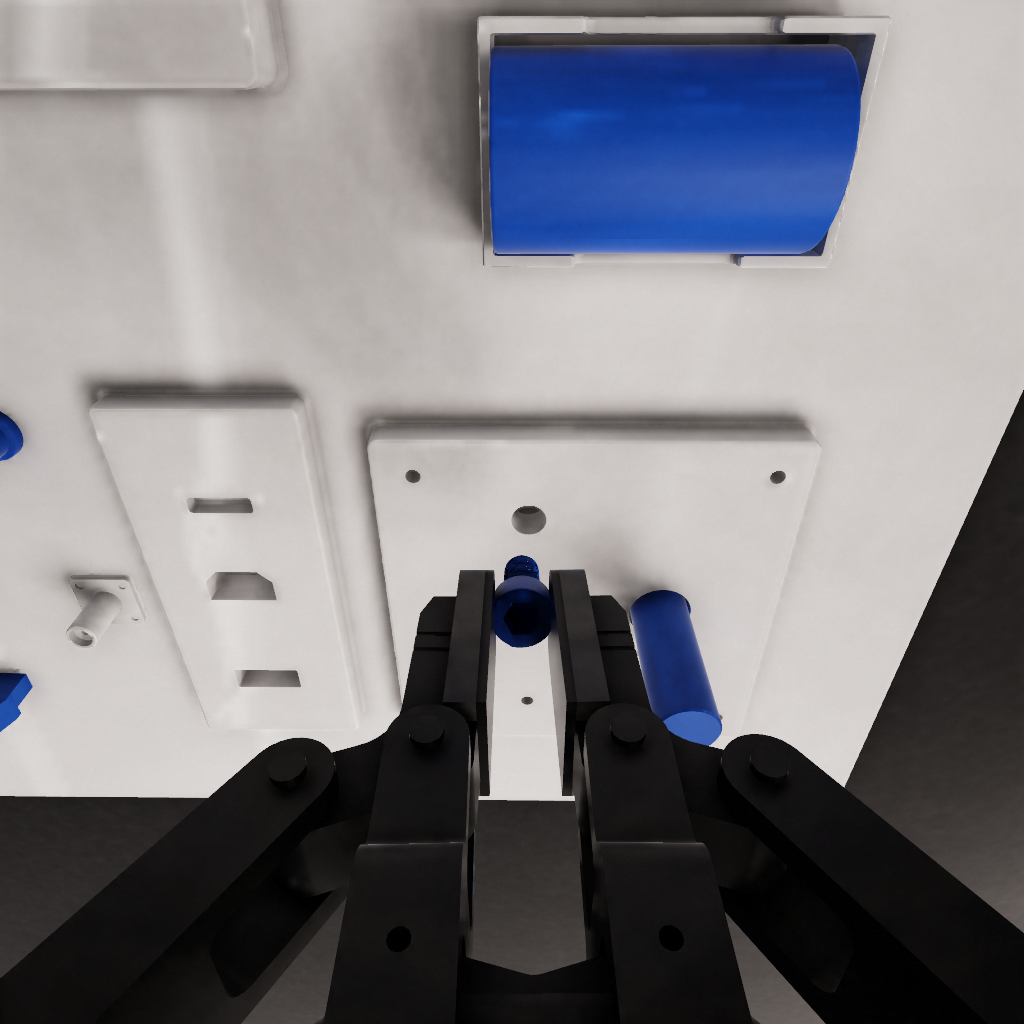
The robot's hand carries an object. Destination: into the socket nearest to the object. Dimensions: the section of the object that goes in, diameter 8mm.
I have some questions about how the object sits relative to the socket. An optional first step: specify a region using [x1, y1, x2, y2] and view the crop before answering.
[370, 430, 640, 700]
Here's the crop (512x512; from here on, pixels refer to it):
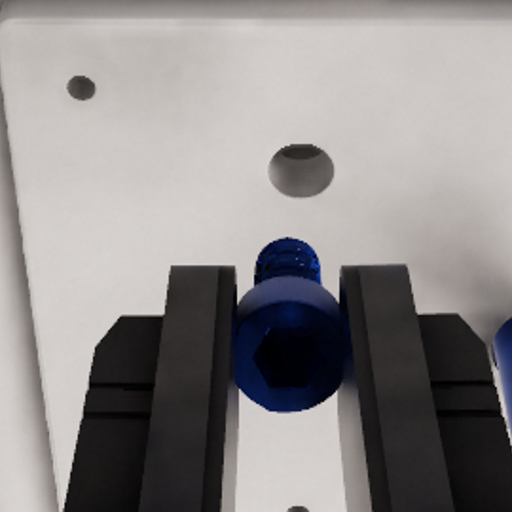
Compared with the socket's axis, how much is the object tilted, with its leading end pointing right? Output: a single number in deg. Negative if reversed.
0
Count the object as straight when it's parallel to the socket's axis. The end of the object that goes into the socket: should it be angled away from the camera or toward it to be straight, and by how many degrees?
Toward the camera, 20°
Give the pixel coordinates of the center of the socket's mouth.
x=300, y=171
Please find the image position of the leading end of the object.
x=287, y=267
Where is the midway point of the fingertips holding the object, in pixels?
x=288, y=377
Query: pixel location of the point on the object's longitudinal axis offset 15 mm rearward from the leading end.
x=288, y=311
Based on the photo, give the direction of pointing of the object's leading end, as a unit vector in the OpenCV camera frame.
[0.01, -0.25, 0.97]
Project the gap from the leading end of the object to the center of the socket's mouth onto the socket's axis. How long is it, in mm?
21 mm
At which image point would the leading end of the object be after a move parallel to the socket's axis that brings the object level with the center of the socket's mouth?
x=287, y=171
